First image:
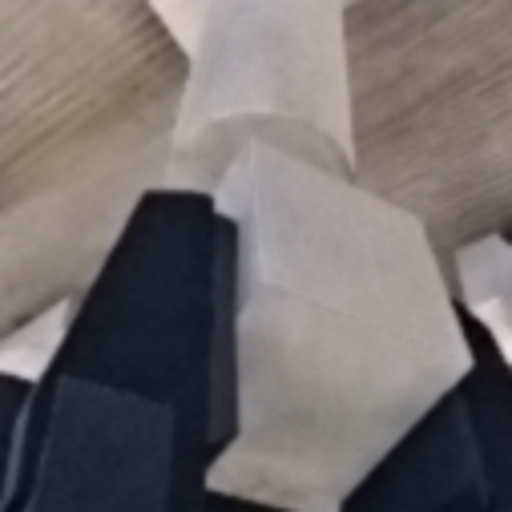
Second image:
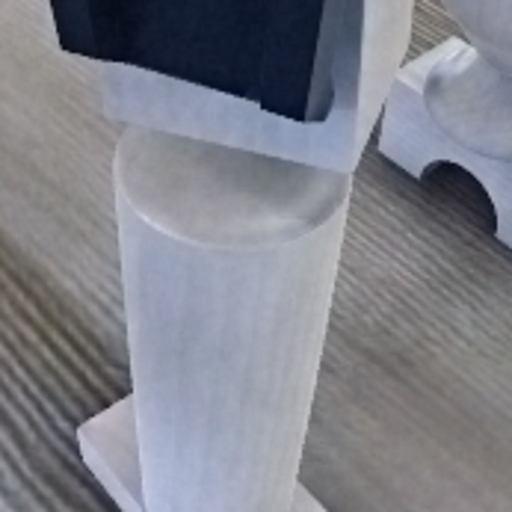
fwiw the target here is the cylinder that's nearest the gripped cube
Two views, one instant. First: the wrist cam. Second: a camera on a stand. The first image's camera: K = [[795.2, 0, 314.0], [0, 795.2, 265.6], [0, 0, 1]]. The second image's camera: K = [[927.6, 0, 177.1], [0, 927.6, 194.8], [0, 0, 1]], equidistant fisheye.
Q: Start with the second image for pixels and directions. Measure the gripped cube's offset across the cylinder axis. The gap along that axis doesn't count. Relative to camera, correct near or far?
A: Near
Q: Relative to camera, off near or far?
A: Far
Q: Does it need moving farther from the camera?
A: No.
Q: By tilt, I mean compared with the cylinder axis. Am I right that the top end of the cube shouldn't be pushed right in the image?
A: No
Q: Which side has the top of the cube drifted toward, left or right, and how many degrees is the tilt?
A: Left, 3°
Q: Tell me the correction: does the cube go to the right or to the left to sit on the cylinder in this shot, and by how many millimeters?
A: To the left, 3.6 millimeters
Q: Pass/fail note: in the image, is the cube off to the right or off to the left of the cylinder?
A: Off to the right
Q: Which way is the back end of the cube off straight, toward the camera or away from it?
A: Away from the camera, by 5°.
